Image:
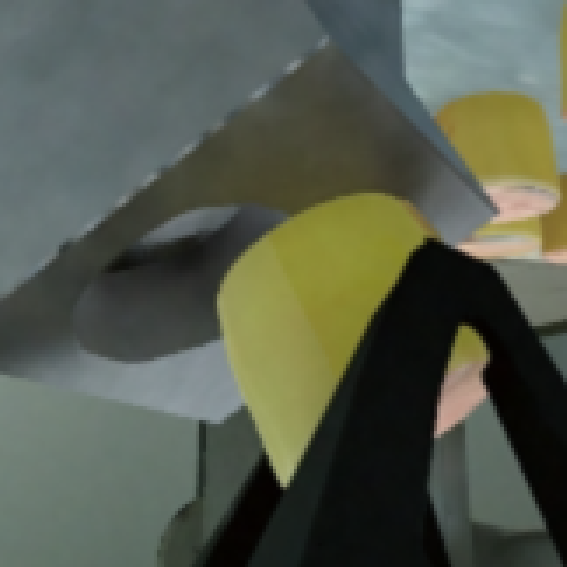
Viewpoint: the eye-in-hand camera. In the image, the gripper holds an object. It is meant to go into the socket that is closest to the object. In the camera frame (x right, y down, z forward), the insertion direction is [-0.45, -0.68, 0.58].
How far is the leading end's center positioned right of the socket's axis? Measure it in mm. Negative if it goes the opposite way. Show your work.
Leading end at (312, 249), socket at (191, 287)
Gap along the axis ≈ 4.2 mm
Pushed straight in, it lands at (301, 229)
Its miss has a component of 124.0 px right
Scale that way ≈ 6.21 px/mm
Offset = 124.0 / 6.21 = 20.0 mm
=> 20.0
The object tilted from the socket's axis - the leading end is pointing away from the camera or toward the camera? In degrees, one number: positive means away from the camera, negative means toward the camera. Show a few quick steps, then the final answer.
If it were straight, the object would be seen about 60° from end-on
It's seen about 67° from end-on
Its tail end leans 67 - 60 = 7° away from the camera, so its leading end points toward the camera
=> -7
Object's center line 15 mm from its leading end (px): (352, 329)
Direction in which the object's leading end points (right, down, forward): [-0.45, -0.76, 0.48]
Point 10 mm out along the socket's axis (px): (213, 338)
